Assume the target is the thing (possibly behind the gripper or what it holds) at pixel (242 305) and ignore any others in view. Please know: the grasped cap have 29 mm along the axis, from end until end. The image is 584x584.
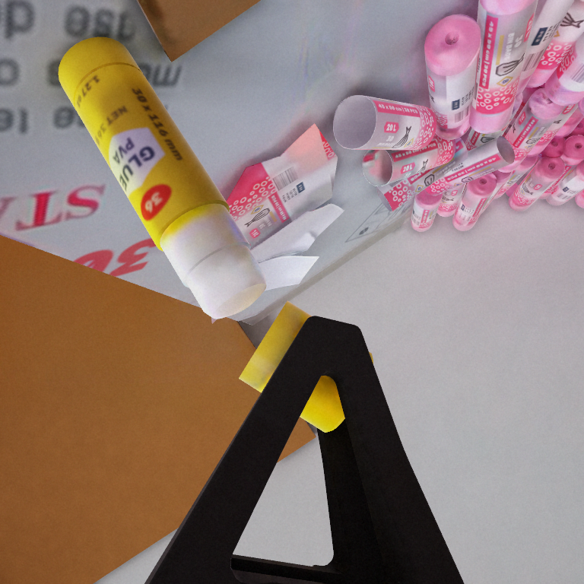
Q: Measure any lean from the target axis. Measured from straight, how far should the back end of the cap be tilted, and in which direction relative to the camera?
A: 9°, toward the camera
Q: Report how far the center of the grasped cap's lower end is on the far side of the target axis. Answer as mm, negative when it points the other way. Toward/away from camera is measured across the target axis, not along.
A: 0
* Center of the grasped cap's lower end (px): [263, 339]
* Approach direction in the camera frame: [-0.54, -0.81, 0.22]
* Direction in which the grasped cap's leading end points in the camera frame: [-0.85, -0.53, 0.01]
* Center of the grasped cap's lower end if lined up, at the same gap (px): [263, 338]
